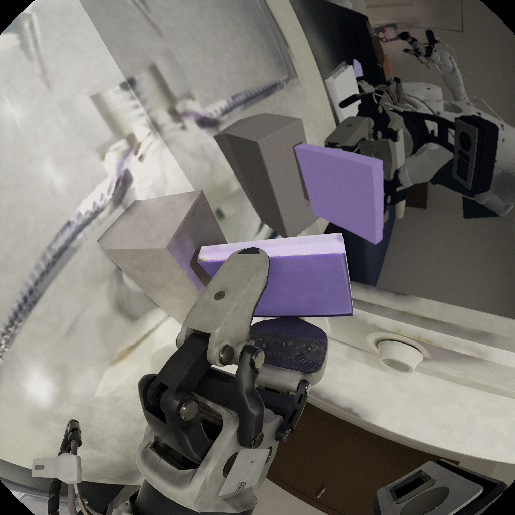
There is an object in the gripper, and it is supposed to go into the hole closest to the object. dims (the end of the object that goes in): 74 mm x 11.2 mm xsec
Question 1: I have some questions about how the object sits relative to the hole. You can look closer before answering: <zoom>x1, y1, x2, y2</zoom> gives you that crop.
<zoom>160, 180, 400, 420</zoom>
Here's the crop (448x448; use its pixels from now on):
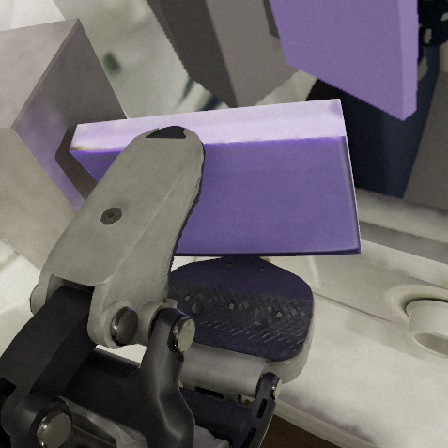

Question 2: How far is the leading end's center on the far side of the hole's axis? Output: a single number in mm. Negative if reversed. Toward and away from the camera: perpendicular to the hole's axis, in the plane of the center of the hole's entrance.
+1

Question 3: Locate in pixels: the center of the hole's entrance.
(106, 208)

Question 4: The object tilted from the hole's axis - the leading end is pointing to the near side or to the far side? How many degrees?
Far side, 7°

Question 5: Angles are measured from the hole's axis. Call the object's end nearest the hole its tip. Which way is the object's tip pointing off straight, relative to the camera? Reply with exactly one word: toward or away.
away

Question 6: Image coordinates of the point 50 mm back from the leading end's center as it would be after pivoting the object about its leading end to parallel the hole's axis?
(267, 208)

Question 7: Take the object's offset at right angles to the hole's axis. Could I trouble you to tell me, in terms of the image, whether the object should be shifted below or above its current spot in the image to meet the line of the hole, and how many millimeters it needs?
Below, 3 mm

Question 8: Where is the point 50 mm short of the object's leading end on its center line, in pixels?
(263, 195)

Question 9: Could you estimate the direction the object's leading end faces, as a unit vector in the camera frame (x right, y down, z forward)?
[-0.90, 0.08, 0.43]

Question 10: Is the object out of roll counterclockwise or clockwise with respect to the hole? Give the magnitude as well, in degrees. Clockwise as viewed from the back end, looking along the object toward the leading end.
Counterclockwise, 2°

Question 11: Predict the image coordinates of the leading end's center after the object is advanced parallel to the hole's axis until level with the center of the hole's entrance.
(107, 199)

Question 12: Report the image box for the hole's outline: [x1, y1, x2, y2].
[58, 128, 140, 264]

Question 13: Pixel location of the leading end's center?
(128, 200)

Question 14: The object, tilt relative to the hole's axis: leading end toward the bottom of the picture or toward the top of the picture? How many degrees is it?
Down, 4°
